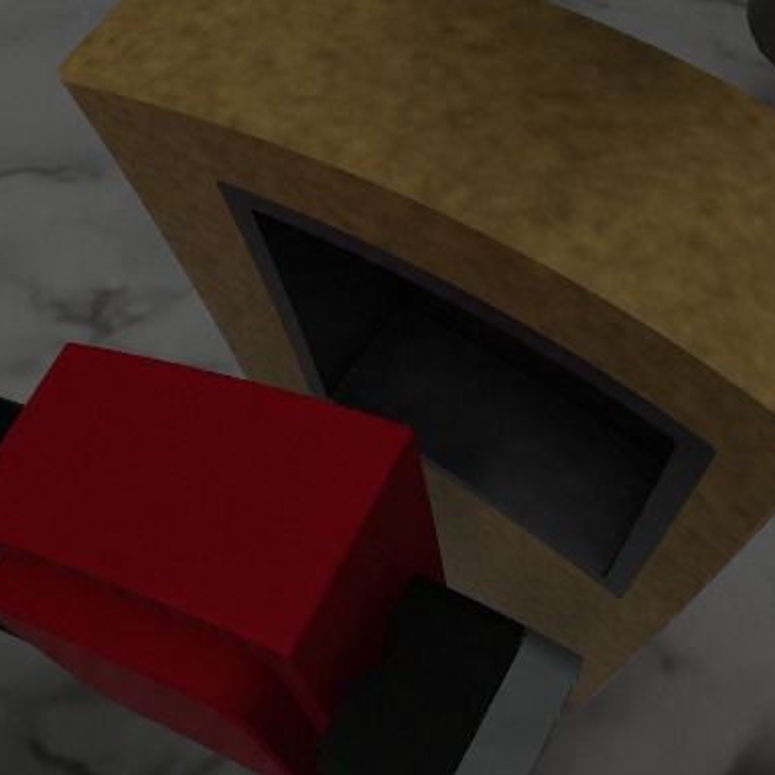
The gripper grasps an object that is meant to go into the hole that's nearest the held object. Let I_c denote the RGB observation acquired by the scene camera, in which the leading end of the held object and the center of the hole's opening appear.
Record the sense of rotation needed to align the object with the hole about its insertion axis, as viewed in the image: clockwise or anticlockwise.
clockwise

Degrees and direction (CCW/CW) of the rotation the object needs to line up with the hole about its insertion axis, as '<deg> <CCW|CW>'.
9 CW

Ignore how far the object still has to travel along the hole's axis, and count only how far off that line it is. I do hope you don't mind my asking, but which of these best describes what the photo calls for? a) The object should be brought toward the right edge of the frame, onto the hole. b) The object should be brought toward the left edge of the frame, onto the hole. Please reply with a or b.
a

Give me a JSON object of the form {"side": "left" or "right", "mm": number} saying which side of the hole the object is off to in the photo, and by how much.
{"side": "left", "mm": 9.1}

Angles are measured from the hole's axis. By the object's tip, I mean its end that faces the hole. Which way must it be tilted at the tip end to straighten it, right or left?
right

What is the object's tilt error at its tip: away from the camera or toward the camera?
The tip is off by 12° away from the camera.

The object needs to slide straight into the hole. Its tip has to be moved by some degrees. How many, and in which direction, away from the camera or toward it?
12 degrees, toward the camera.

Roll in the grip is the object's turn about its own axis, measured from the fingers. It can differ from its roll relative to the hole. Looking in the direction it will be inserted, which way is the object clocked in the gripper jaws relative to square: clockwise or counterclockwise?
Counterclockwise

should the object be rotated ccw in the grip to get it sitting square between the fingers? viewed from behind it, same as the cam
no

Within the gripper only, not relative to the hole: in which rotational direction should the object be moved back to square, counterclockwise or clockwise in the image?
Clockwise

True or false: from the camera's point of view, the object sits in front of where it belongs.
False

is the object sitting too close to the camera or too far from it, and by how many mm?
too far from the camera, 8.1 mm

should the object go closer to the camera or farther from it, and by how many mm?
closer to the camera, 8.1 mm
